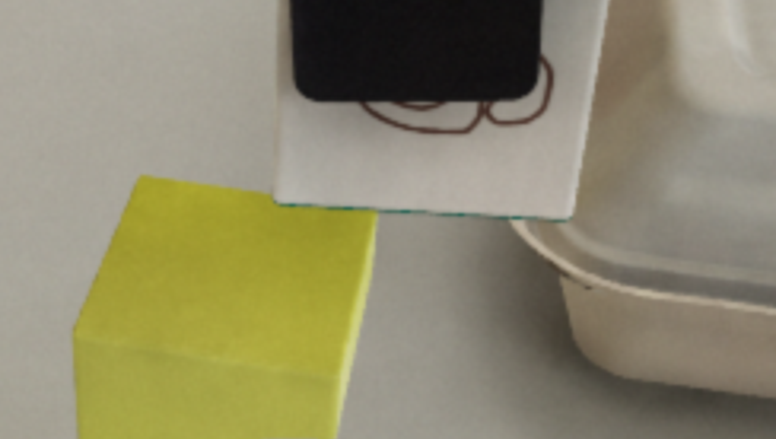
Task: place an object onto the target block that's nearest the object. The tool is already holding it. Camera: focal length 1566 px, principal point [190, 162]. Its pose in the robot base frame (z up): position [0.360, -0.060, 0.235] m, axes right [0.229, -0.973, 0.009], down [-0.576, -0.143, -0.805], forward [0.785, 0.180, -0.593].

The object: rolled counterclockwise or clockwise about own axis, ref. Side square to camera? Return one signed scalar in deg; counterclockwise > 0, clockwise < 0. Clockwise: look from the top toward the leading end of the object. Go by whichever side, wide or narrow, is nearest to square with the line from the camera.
4
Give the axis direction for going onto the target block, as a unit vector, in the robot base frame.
[0.00, 0.00, -1.00]
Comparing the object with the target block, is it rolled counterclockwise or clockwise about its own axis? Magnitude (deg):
Counterclockwise, 7 degrees
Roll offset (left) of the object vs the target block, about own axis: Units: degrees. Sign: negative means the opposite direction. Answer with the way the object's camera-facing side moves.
-7
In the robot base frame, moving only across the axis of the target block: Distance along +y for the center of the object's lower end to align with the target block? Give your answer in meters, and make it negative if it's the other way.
0.0186
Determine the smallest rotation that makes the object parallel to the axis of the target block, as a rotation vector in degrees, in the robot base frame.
[1, 0, 0]
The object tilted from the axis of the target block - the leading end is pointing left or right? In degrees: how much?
Right, 1 degree
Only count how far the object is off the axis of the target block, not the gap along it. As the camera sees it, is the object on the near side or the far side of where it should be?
the far side
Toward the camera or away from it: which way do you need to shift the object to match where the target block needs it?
Toward
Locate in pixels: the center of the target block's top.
[231, 265]
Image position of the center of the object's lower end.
[418, 129]
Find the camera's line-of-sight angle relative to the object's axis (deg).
56 degrees
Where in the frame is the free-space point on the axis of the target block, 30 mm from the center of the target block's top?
[238, 37]
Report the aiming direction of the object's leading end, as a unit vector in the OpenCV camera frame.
[0.01, 0.81, 0.59]
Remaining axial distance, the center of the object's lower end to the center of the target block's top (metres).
0.0173 m
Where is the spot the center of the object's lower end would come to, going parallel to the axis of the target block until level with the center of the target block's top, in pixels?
[404, 254]
